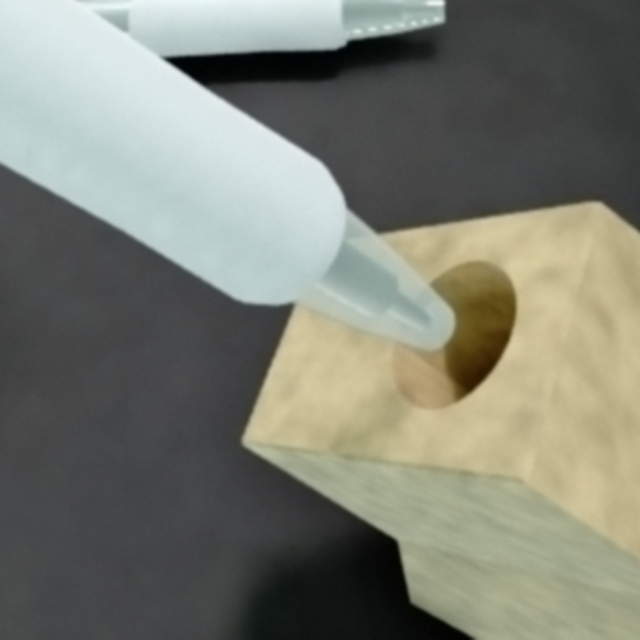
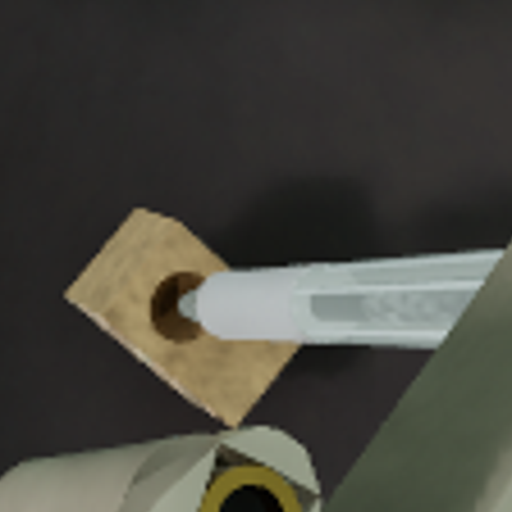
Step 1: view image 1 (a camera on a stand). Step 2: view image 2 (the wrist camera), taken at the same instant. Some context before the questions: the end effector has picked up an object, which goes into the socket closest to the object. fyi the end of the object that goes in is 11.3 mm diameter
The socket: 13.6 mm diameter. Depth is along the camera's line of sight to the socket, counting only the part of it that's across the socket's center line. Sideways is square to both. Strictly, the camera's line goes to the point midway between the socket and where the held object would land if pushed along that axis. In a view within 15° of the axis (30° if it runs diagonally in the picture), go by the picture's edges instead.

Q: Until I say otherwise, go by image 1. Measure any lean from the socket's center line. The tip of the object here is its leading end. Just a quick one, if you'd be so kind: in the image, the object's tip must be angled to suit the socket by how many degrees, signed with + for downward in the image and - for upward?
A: +2°
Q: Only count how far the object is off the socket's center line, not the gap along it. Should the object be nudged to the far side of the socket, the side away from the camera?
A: Yes
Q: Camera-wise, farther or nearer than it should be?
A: Nearer
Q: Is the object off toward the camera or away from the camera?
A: toward the camera
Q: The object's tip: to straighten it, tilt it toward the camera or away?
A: Toward, by 11°.
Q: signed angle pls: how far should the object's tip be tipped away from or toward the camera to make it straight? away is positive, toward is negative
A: -11°
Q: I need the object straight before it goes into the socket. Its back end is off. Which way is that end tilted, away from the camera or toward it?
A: Toward the camera.
